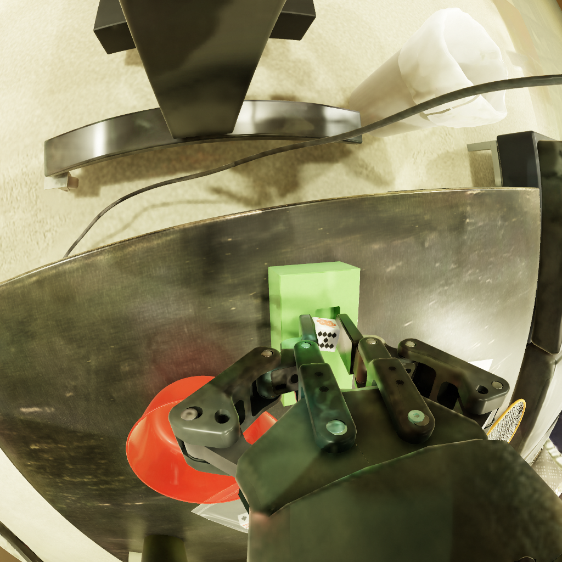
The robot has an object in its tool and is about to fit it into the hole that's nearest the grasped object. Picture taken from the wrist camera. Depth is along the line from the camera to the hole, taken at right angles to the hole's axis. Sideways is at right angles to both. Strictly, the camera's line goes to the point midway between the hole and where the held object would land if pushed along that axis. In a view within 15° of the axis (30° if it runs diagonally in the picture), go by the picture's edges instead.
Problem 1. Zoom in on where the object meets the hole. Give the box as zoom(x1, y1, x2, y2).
zoom(280, 260, 380, 360)
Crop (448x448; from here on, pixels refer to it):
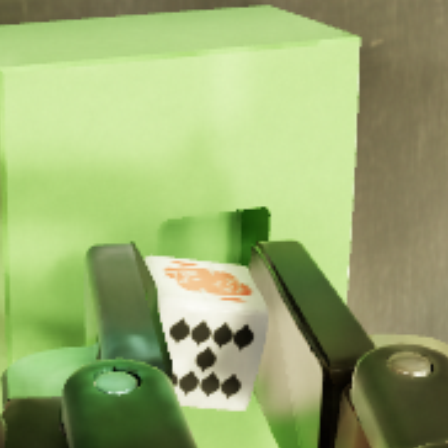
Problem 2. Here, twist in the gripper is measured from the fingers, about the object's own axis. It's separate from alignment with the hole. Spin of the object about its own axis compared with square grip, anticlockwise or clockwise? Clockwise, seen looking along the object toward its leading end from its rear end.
Clockwise
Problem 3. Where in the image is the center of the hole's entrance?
[213, 271]
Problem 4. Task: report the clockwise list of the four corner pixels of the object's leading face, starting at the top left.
[141, 251], [250, 263], [227, 360], [121, 350]
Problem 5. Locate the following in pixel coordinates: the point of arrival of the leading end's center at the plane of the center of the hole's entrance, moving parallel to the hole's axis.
[170, 294]
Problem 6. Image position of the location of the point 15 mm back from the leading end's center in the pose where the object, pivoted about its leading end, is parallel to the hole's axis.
[230, 348]
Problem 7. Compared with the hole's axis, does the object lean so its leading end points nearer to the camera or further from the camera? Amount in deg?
Further, 9°
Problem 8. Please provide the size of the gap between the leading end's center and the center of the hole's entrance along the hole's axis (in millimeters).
5.4 mm
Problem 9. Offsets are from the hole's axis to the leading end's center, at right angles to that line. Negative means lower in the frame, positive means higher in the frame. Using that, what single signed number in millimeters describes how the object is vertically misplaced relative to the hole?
-6.7 mm
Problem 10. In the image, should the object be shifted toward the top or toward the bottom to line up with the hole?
Toward the top
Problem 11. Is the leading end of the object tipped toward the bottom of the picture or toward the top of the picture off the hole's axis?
Up
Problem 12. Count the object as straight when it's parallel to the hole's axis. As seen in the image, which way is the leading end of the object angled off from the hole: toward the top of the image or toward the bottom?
top
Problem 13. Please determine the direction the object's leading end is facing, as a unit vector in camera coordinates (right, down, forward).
[-0.03, -0.27, 0.96]
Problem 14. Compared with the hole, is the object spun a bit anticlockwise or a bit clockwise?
clockwise
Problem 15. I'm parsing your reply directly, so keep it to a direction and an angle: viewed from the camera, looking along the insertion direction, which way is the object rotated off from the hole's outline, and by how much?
clockwise 10°
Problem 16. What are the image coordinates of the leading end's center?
[185, 307]
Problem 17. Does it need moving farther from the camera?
Yes.
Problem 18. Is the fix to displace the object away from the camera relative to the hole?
Yes
